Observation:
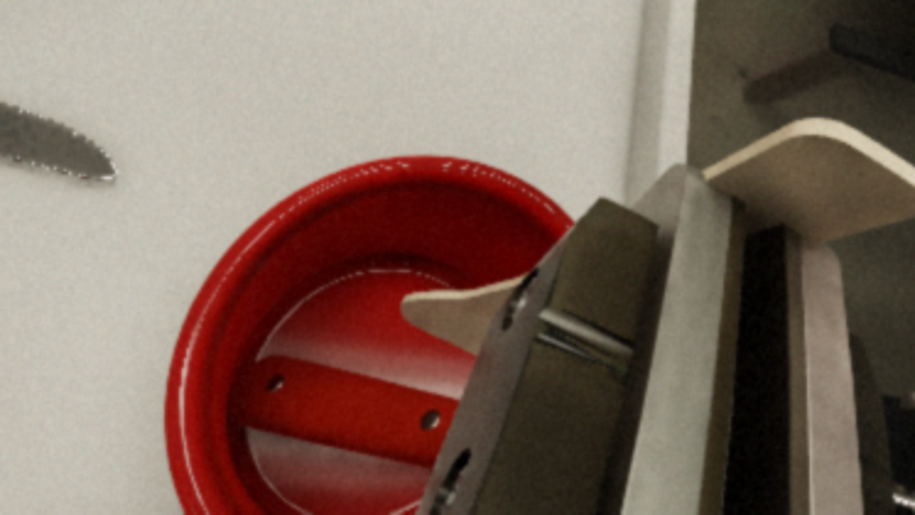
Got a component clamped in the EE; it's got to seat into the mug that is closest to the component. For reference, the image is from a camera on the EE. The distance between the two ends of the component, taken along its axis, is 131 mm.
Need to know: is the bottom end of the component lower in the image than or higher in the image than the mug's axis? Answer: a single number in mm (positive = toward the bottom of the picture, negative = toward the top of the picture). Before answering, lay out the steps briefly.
Leading end at (457, 342), mug at (425, 359)
Gap along the axis ≈ 3.4 mm
Pushed straight in, it lands at (453, 344)
Its miss has a component of 16.6 px toward the top of the picture
Scale that way ≈ 4.99 px/mm
Offset = 16.6 / 4.99 = 3.3 mm
=> -3.3
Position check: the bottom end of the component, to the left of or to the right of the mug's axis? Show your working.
Leading end at (457, 342), mug at (425, 359)
Gap along the axis ≈ 3.4 mm
Pushed straight in, it lands at (453, 344)
Its miss has a component of 25.7 px to the right
Scale that way ≈ 4.75 px/mm
Offset = 25.7 / 4.75 = 5.4 mm
=> Right
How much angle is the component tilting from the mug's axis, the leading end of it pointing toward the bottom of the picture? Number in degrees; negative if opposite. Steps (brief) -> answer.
Leading end at (457, 342)
50 mm back along its center line: (529, 310)
If it were straight, that would be at (526, 301)
The difference has a component of 8.8 px toward the bottom of the picture
At about 6.48 px/mm, that's 8.8 / 6.48 = 1.4 mm
Its back end leans asin(1.4 / 50) = 2° that way, so its leading end points toward the top of the picture
=> -2
